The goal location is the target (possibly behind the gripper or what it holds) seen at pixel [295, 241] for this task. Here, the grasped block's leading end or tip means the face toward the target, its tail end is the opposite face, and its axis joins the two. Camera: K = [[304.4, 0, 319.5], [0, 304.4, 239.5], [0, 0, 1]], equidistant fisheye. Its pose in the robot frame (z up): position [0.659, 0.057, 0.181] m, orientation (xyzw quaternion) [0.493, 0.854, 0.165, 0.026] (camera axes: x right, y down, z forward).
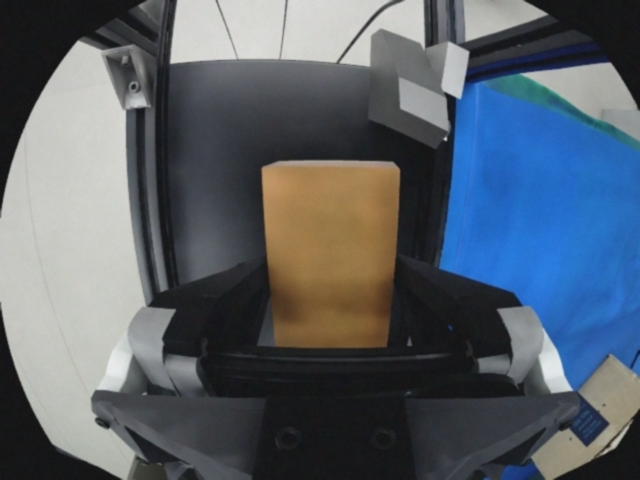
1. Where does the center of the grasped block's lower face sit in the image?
(335,253)

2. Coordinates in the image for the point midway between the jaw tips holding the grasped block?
(333,262)

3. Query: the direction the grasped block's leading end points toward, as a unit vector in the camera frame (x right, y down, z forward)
[0.03, -0.32, 0.95]

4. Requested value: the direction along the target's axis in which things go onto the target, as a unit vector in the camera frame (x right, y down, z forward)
[-0.12, -0.31, 0.94]

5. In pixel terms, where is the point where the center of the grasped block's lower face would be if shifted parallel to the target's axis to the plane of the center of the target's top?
(329,240)

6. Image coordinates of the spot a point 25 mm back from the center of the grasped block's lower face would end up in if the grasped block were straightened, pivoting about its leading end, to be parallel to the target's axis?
(343,270)

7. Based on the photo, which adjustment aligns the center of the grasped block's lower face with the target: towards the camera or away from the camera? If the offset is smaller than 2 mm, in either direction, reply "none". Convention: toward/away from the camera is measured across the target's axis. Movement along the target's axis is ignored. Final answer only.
Towards

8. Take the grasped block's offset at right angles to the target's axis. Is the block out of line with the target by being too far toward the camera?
No

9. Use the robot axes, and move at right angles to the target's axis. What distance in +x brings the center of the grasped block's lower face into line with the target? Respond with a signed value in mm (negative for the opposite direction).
10.7

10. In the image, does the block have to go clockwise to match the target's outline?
Yes.

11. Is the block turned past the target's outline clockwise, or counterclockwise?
counterclockwise

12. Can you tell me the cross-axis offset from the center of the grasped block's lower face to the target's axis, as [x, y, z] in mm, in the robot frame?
[10.7, -18.5, 0.0]

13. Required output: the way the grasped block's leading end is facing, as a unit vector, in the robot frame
[-0.08, 0.13, -0.99]

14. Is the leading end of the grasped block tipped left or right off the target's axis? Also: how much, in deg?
Right, 9°

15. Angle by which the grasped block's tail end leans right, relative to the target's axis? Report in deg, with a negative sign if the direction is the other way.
-9

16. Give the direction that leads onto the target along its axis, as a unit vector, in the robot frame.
[0.00, 0.00, -1.00]

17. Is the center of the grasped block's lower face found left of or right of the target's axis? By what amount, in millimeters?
Right, 20.4 mm

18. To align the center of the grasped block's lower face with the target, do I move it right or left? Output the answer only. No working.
Left
